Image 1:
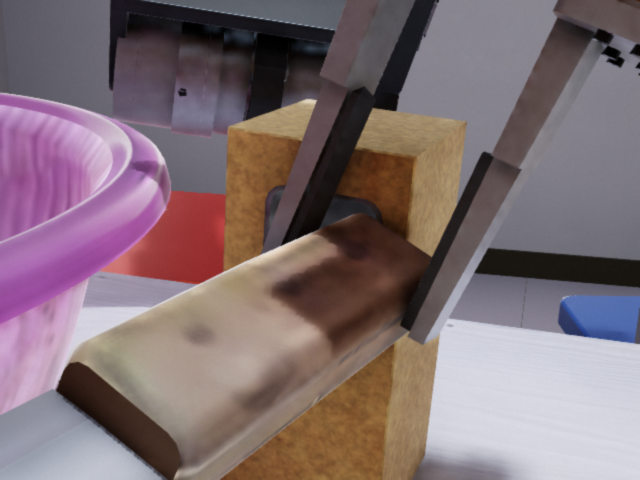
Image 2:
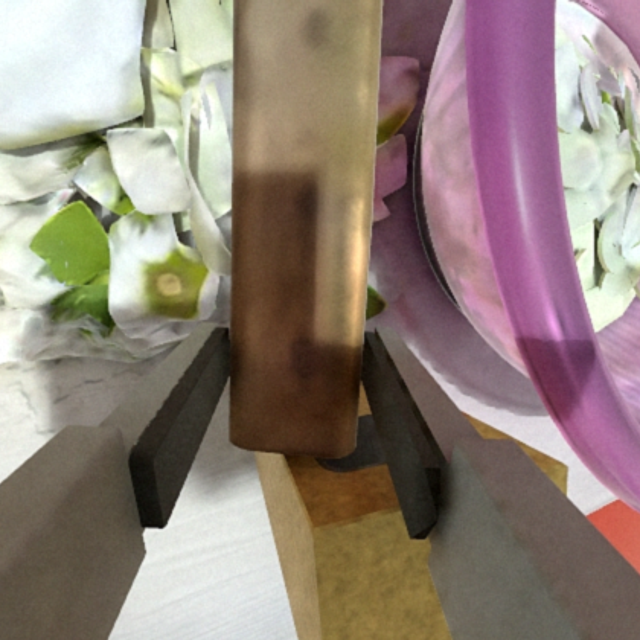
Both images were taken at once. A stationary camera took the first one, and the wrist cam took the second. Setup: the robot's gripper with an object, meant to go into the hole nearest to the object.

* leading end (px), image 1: (385, 269)
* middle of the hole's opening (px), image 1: (320, 236)
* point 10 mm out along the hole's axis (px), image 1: (306, 246)
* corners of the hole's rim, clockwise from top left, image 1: (271, 186), (379, 205), (371, 287), (266, 264)
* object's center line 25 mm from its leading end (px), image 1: (343, 295)
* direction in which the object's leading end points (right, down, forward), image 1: [0.47, -0.22, 0.85]
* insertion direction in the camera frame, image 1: [0.38, -0.28, 0.88]
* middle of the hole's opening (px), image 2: (373, 436)
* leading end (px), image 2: (294, 435)
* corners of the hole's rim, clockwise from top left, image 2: (303, 428), (404, 409), (457, 444), (331, 473)
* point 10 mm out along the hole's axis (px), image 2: (371, 399)
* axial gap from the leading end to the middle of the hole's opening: 1.8 mm
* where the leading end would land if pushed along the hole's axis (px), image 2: (294, 441)
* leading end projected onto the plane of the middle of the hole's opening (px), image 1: (387, 267)

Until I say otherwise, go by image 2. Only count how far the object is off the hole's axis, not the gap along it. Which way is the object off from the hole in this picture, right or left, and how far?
Left, 20.7 mm

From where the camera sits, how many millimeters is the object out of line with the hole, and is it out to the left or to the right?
20.7 mm, to the left

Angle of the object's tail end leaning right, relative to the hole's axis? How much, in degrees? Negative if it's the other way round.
7

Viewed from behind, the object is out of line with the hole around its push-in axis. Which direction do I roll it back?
Counterclockwise

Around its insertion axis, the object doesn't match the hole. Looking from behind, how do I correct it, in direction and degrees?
Counter-clockwise by 22°

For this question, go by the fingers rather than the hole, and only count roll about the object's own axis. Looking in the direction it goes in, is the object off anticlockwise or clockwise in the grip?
clockwise

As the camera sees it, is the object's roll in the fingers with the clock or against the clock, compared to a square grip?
with the clock

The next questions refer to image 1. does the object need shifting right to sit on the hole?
no

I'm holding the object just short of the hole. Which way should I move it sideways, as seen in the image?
Left.

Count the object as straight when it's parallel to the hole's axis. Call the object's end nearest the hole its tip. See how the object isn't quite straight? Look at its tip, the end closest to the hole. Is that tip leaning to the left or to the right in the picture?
Right

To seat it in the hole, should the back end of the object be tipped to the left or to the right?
right
